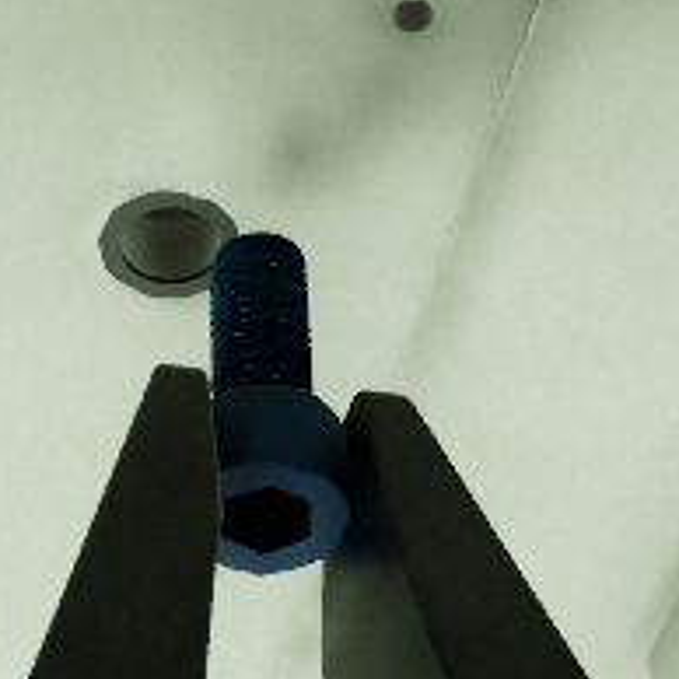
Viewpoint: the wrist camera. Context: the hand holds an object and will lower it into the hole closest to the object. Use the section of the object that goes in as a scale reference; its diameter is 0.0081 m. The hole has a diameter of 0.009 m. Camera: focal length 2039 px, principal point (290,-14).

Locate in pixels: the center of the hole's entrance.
(170,246)
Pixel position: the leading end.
(258,263)
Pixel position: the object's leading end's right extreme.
(306,262)
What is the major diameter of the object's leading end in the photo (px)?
97 px
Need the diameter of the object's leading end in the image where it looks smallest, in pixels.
71 px
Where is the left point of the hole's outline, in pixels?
(119,247)
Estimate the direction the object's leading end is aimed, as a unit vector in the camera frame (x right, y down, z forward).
[-0.04, -0.57, 0.82]
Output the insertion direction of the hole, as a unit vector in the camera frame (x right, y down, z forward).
[-0.04, -0.56, 0.83]
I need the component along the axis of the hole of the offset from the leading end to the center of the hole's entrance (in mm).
8.1 mm
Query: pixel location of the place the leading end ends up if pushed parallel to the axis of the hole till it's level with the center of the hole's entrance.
(255,201)
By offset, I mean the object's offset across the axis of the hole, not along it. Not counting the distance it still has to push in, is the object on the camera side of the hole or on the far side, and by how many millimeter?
On the camera side, 5.1 mm.
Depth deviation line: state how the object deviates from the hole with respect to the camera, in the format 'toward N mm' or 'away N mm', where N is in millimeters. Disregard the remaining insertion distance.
toward 5.1 mm
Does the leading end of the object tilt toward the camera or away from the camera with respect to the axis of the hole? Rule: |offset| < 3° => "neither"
neither
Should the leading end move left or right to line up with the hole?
Left
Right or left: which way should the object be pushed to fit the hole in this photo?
It should be pushed to the left.
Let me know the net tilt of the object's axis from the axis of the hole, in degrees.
1°
